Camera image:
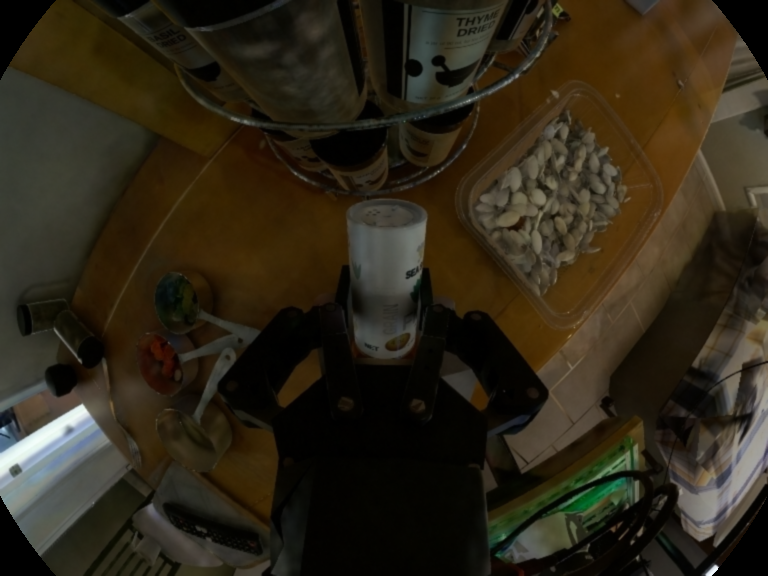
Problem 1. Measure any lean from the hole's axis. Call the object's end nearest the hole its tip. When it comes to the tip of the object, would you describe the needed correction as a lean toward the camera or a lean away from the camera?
Toward

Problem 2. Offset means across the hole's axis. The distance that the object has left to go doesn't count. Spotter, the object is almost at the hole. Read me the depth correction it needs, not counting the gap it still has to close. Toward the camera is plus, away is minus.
+5 mm

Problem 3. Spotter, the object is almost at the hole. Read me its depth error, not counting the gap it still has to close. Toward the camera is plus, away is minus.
-5 mm
